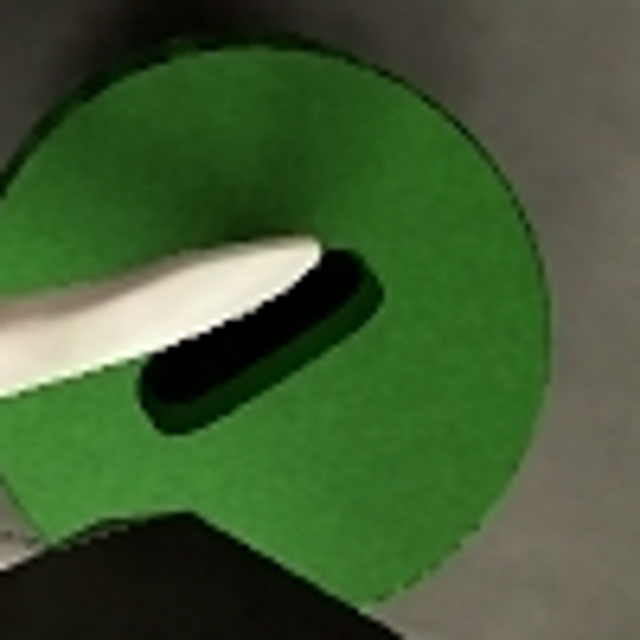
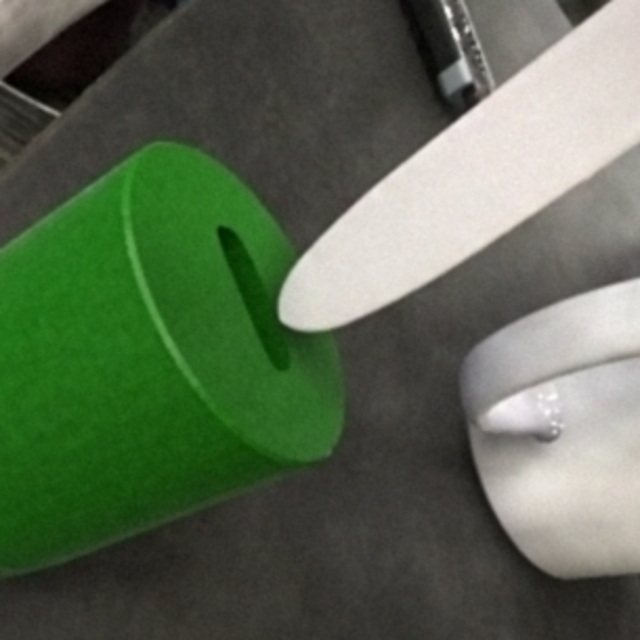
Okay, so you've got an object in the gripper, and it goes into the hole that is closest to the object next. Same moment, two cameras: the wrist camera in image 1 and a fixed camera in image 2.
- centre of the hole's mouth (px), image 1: (255, 337)
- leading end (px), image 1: (277, 280)
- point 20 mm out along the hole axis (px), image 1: (261, 351)
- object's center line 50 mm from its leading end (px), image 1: (131, 310)
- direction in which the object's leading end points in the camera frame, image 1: [0.25, -0.05, 0.97]
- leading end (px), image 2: (283, 320)
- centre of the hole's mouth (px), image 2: (256, 297)
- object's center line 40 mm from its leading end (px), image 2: (555, 121)
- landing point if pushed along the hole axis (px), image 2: (276, 323)
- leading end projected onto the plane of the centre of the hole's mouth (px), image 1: (277, 280)
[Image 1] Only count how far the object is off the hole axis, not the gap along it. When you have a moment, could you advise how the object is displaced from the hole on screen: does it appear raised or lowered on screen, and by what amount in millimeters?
Raised, 4.3 mm
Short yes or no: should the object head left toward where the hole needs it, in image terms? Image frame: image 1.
Yes
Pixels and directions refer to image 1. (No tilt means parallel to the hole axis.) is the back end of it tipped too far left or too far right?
left
